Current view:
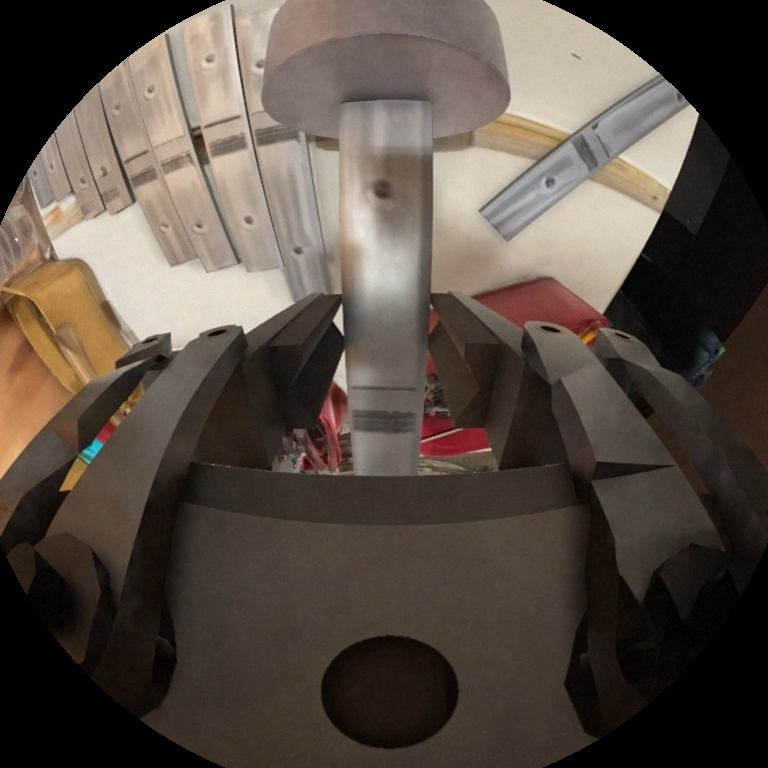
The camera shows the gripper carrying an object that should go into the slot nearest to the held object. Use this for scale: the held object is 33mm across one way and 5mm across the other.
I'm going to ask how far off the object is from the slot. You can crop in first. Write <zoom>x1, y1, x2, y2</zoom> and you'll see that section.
<zoom>190, 20, 590, 420</zoom>
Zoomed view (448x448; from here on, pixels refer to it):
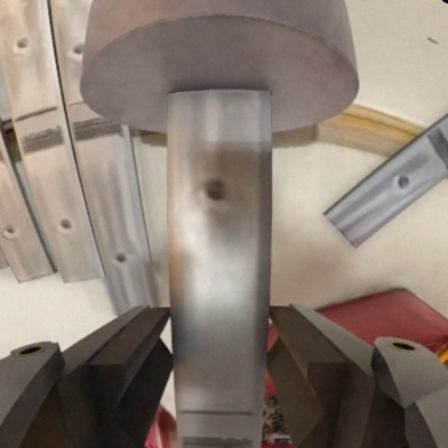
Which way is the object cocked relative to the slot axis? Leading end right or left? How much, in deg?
right, 1 deg
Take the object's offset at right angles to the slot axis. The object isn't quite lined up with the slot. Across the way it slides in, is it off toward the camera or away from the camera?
toward
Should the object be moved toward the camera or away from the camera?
away from the camera
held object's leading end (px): [219, 93]
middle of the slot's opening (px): [219, 93]
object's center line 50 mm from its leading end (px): [219, 228]
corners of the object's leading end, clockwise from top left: [167, 93], [271, 91], [269, 97], [170, 99]
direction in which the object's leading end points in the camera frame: [0.00, -0.89, -0.46]
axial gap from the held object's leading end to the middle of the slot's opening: 1.4 mm
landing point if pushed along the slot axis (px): [219, 89]
